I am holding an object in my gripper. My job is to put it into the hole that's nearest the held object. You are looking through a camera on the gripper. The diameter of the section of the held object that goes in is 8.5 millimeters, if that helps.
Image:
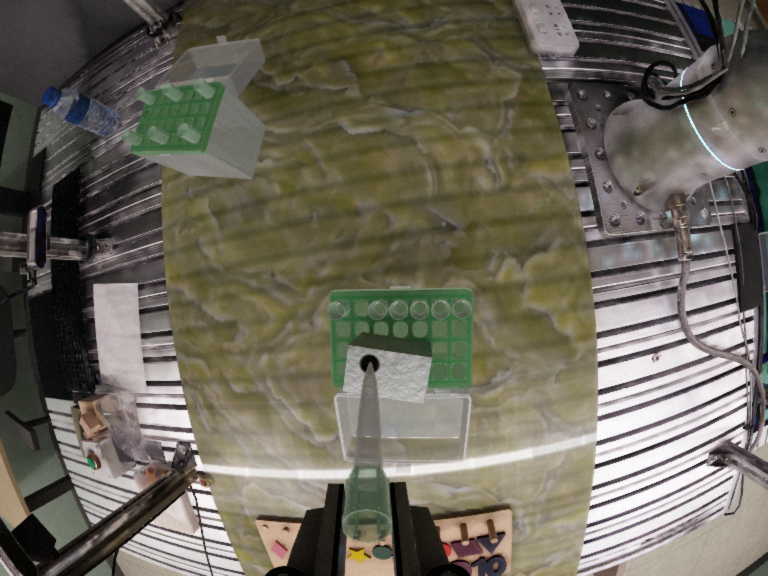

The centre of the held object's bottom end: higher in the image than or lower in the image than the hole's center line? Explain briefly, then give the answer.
Leading end at (370, 362), hole at (369, 364)
Gap along the axis ≈ 2.3 mm
Pushed straight in, it lands at (370, 362)
Its miss has a component of 2.1 px toward the top of the picture
Scale that way ≈ 1.4 px/mm
Offset = 2.1 / 1.4 = 1.5 mm
=> Higher

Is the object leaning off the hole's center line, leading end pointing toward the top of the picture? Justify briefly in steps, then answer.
Leading end at (370, 362)
50 mm back along its center line: (369, 392)
If it were straight, that would be at (356, 384)
The difference has a component of 7.9 px toward the bottom of the picture
At about 1.73 px/mm, that's 7.9 / 1.73 = 4.6 mm
Its tail end leans asin(4.6 / 50) = 5° that way, so its leading end points toward the top of the picture
=> Yes

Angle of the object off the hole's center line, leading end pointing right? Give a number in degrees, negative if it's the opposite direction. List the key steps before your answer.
Leading end at (370, 362)
50 mm back along its center line: (369, 392)
If it were straight, that would be at (356, 384)
The difference has a component of 12.8 px right
At about 1.81 px/mm, that's 12.8 / 1.81 = 7.1 mm
Its tail end leans asin(7.1 / 50) = 8° that way, so its leading end points left
=> -8
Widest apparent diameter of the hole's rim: 18 px
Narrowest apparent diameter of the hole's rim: 17 px
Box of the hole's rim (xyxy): [360, 355, 378, 373]
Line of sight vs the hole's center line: 16°
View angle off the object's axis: 19°
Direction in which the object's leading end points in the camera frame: [-0.03, -0.11, 0.99]
